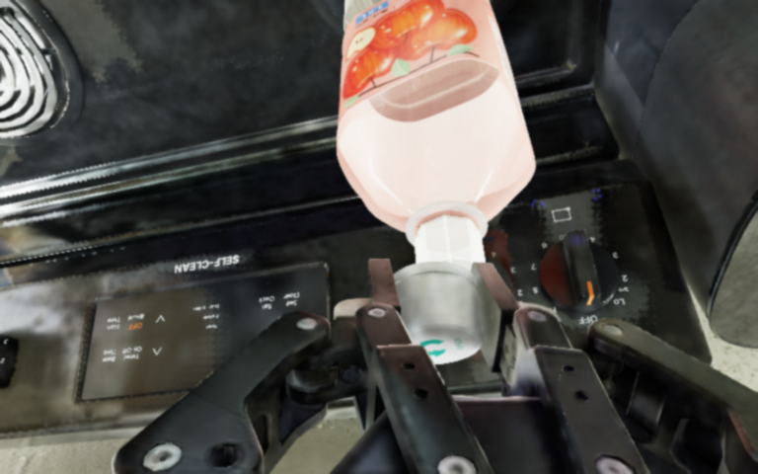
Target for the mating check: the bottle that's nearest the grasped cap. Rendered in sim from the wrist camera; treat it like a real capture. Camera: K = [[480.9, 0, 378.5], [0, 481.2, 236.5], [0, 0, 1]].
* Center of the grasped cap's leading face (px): [431, 285]
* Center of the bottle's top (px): [451, 276]
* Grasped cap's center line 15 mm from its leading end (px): [435, 324]
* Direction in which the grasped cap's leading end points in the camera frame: [-0.02, -0.79, 0.61]
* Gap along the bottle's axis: 9.1 mm
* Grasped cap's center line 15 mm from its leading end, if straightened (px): [434, 323]
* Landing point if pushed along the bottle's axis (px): [429, 264]
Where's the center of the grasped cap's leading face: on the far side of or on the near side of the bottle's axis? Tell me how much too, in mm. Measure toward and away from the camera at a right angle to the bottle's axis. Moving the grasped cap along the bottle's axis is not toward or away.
9.6 mm to the near side
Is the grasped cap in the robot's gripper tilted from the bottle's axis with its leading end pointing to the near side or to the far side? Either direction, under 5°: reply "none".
none
